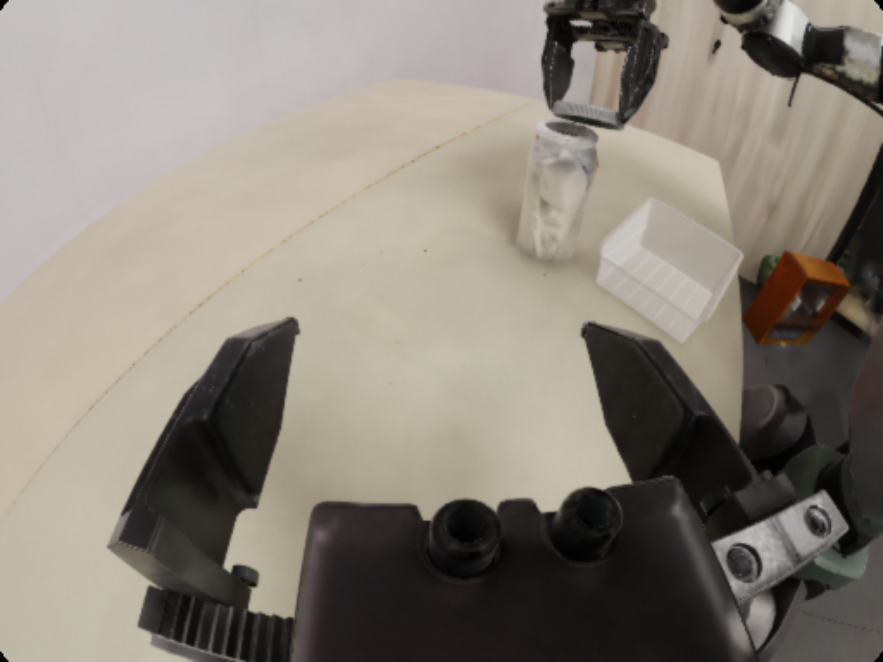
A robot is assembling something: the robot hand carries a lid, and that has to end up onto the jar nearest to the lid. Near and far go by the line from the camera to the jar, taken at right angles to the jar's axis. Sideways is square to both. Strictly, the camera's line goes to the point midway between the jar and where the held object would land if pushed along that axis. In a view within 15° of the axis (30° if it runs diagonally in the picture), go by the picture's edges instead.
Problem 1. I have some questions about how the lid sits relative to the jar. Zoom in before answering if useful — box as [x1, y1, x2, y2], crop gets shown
[490, 40, 680, 230]
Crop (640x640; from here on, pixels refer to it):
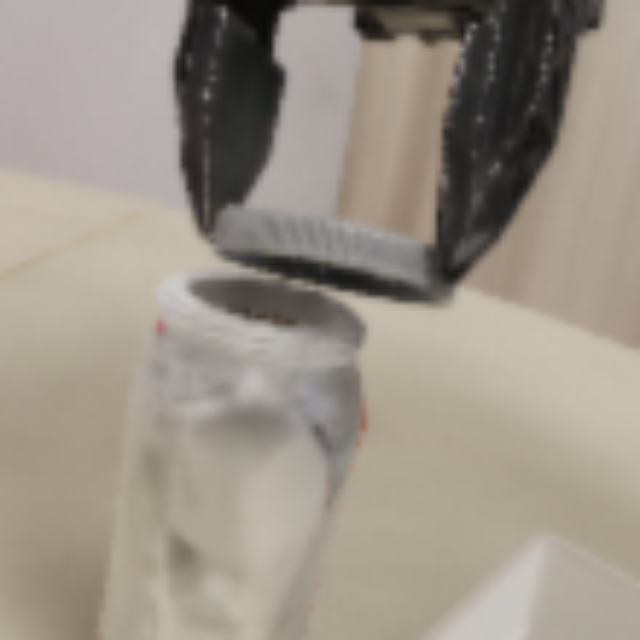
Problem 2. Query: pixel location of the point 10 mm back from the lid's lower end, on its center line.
[339, 232]
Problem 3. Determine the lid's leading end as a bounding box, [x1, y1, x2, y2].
[212, 249, 454, 307]
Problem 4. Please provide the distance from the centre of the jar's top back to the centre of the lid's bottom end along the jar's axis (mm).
10.5 mm
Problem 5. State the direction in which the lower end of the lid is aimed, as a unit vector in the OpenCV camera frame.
[-0.11, 0.87, 0.49]
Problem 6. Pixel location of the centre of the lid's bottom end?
[332, 277]
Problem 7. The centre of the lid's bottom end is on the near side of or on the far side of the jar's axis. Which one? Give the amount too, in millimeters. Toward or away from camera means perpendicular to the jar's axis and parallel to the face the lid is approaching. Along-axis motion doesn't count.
Unclear from this view: probably between 19.0 mm to the near side and 2.0 mm to the far side. I'd look again from closer, or from another side.
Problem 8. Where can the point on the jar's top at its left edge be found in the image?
[164, 277]
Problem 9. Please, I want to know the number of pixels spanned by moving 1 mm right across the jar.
4.7
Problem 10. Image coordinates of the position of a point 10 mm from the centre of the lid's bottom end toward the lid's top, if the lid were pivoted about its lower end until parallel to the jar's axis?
[341, 233]
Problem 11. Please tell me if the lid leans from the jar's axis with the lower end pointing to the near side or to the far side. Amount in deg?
near side, 20 degrees
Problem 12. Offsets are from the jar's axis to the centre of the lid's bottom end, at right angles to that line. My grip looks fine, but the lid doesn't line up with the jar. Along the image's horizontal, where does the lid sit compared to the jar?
To the right of it.
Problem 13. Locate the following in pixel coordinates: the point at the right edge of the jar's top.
[365, 323]
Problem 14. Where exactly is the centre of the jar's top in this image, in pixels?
[265, 298]
